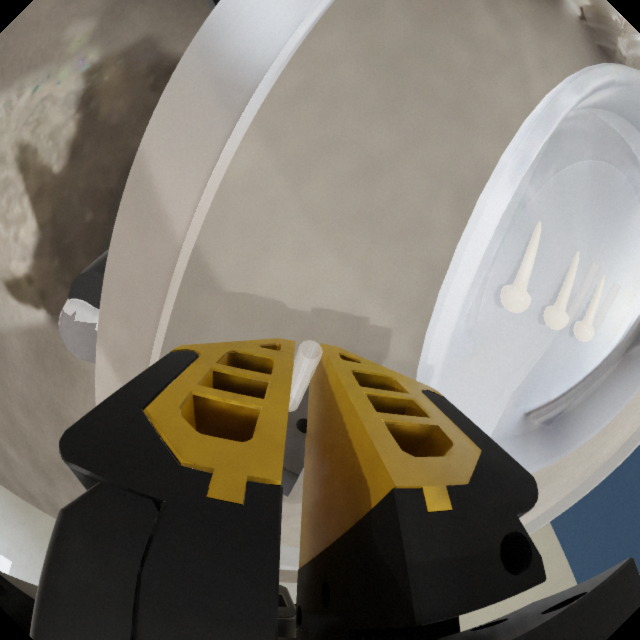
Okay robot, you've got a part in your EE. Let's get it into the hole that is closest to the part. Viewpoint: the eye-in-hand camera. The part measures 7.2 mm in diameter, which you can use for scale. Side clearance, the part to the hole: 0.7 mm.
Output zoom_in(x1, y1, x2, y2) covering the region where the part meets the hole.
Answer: zoom_in(220, 330, 340, 450)
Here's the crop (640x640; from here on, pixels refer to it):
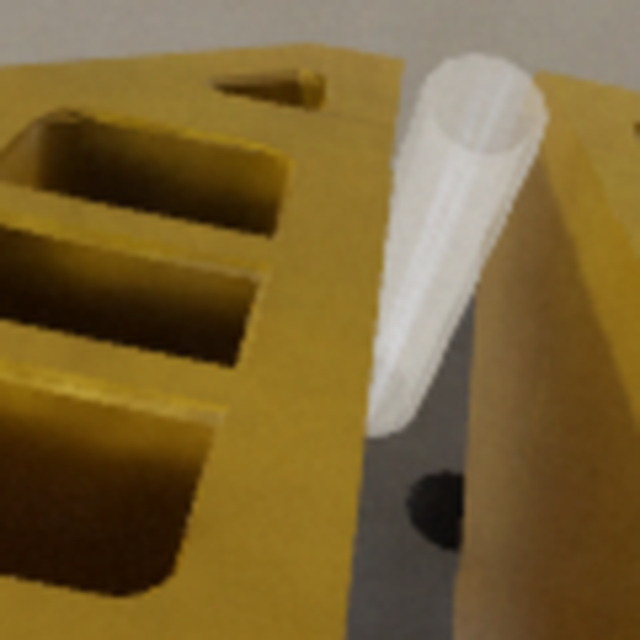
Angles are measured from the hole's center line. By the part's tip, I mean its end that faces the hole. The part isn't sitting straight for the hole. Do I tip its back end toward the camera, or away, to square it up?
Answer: Away
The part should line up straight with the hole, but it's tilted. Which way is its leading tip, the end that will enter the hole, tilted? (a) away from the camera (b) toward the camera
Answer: a
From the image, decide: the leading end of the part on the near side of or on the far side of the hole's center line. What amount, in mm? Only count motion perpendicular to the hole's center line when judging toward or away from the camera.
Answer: Near side, 2 mm
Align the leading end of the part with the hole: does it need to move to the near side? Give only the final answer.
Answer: No
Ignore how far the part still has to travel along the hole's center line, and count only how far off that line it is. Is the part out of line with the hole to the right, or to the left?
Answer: left
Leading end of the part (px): (372, 390)
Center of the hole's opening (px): (457, 511)
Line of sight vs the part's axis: 22.2 degrees
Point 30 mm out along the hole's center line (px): (573, 238)
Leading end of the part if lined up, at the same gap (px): (499, 415)
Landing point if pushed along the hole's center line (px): (337, 490)
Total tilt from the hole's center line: 22.9 degrees
